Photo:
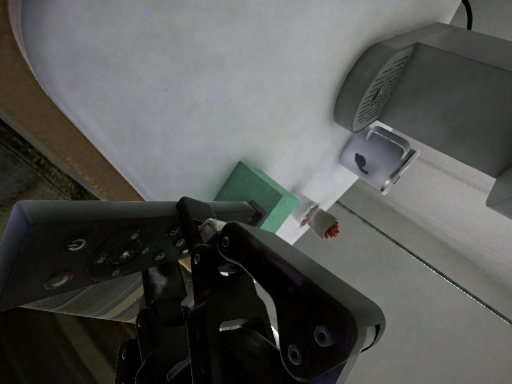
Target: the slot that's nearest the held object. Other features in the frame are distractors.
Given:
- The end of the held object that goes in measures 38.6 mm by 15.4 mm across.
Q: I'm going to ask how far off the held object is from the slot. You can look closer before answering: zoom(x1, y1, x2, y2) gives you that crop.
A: zoom(70, 120, 310, 360)
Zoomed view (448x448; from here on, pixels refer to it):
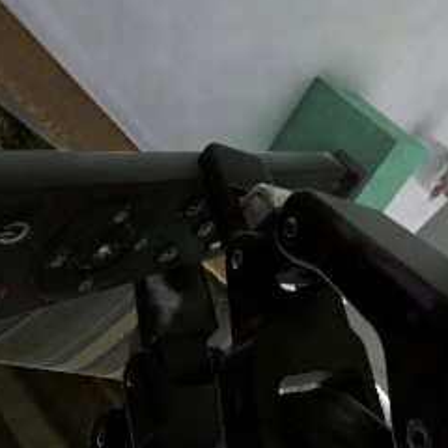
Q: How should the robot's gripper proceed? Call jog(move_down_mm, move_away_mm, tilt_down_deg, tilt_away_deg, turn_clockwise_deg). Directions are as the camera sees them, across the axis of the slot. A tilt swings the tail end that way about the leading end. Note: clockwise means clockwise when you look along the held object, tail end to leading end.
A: jog(4.2, -3.3, -4, 1, 1)
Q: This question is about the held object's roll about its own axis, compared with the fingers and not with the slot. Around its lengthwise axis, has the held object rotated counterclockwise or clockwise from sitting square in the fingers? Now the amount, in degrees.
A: 9 degrees counterclockwise
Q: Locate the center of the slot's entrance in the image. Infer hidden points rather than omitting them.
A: [323, 198]
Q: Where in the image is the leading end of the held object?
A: [316, 190]
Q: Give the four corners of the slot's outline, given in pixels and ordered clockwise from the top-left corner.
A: [334, 154], [359, 177], [312, 242], [290, 219]
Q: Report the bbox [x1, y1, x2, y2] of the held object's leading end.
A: [290, 152, 345, 229]
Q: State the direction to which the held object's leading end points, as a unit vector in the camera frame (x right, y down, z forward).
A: [0.46, 0.04, 0.89]
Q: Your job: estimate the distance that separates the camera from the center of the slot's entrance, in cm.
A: 21.4 cm
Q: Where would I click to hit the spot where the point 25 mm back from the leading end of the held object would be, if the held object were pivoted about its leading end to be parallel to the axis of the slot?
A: [285, 190]
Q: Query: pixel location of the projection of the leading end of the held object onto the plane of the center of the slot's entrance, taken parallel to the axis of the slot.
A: [318, 190]
